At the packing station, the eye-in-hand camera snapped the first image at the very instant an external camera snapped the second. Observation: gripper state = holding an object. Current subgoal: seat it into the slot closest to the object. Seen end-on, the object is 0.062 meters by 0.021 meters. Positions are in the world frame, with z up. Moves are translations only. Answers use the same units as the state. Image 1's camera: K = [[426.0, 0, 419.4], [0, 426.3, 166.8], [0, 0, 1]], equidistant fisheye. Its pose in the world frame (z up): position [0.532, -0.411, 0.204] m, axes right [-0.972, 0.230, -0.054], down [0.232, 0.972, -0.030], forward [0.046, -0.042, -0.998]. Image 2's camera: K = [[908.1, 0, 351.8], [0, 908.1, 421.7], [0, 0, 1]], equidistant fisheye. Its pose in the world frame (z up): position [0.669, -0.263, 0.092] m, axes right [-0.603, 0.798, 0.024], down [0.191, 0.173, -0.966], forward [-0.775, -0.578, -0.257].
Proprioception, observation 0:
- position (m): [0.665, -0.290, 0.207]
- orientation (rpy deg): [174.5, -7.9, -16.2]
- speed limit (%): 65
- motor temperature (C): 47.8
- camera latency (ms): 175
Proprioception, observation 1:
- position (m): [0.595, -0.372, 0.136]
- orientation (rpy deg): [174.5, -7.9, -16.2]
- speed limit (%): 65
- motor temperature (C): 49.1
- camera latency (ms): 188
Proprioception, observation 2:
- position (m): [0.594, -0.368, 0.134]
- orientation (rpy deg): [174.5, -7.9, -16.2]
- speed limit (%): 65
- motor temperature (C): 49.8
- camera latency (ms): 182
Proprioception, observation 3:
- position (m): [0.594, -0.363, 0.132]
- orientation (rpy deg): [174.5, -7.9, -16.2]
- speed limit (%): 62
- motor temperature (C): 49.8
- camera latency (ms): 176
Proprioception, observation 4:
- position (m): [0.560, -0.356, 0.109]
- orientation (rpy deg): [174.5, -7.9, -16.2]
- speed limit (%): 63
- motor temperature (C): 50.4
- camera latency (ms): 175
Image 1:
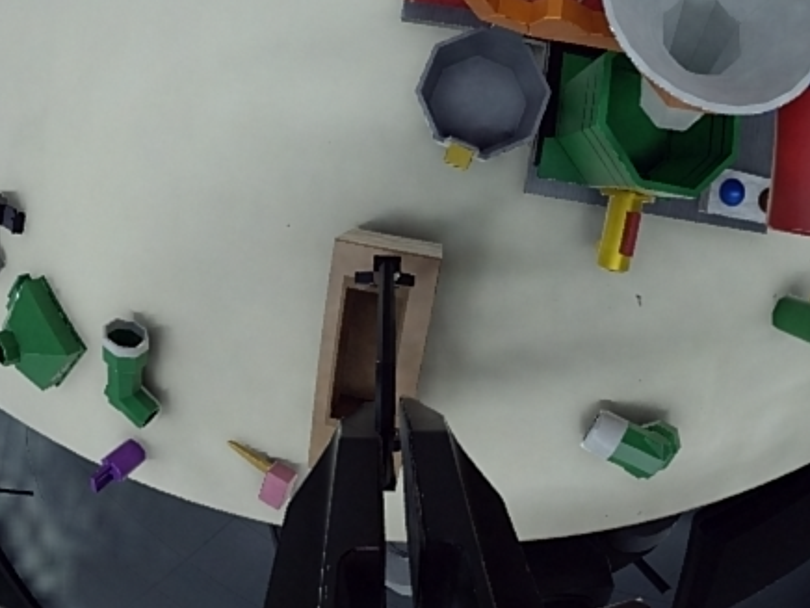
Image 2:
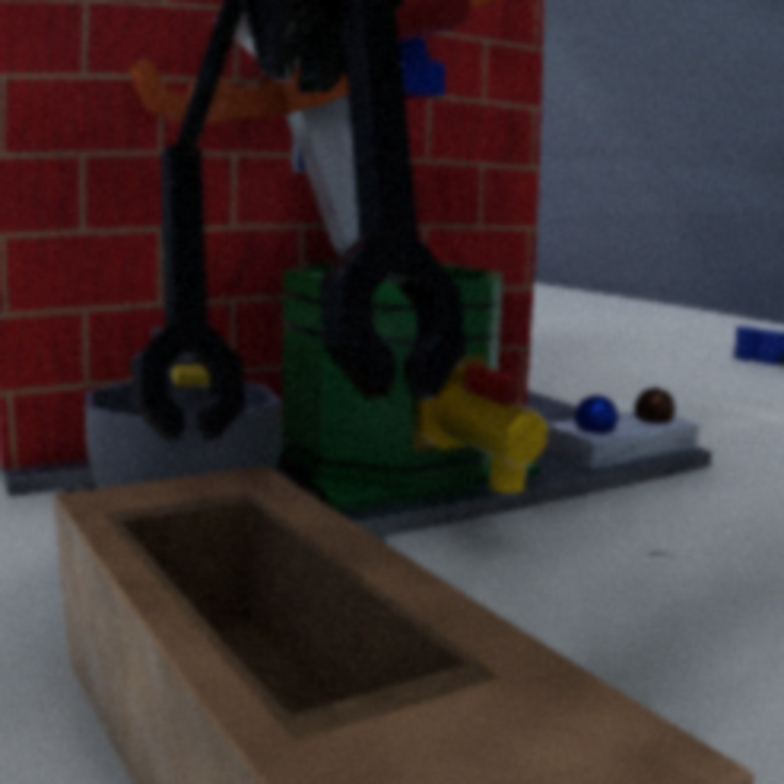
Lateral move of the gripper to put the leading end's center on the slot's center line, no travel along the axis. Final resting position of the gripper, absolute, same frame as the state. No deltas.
[0.573, -0.347, 0.109]
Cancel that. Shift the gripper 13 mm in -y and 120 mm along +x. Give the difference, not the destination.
[0.120, -0.013, 0.000]
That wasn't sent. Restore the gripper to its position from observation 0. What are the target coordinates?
[0.665, -0.290, 0.207]
